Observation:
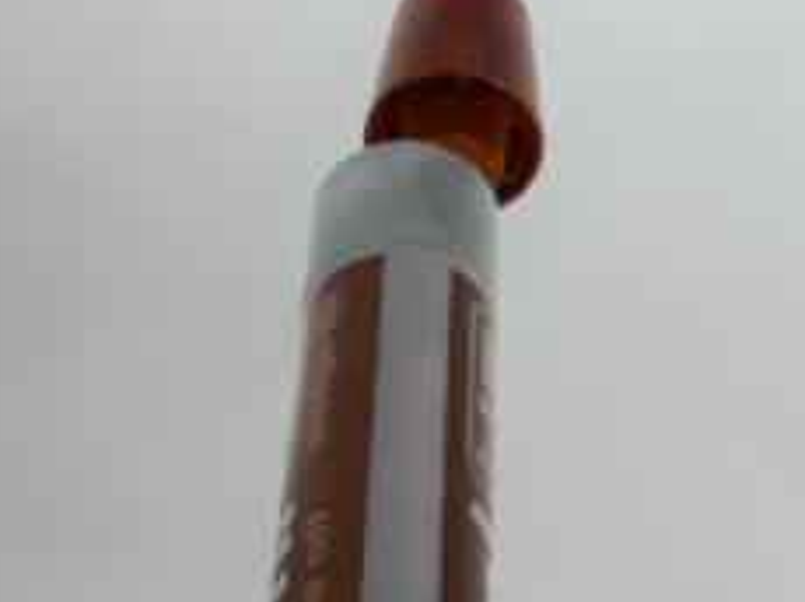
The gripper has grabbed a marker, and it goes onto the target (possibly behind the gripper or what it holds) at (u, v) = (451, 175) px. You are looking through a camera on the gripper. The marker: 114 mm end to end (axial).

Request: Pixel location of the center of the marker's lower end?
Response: [405, 217]
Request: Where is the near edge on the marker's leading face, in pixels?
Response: [410, 139]
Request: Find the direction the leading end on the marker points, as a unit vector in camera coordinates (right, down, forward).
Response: [0.04, -0.61, 0.79]
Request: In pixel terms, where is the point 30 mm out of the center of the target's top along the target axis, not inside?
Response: [440, 365]
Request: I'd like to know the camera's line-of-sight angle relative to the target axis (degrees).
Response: 34
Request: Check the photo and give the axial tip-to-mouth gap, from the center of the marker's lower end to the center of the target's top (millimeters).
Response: 12.3
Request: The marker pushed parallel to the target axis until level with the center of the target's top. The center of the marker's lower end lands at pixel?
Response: [411, 144]
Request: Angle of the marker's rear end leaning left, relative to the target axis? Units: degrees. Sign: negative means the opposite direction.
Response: -1
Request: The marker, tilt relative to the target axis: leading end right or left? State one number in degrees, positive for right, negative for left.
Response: -1
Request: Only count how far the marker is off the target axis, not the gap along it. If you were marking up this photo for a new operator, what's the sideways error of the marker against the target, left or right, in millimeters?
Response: Left, 4.1 mm
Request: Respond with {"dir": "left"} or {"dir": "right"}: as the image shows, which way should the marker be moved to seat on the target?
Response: {"dir": "right"}
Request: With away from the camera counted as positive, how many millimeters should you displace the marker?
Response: 3.3 mm
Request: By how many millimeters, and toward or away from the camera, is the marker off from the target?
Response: 3.3 mm toward the camera.
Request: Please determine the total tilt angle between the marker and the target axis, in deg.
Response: 1
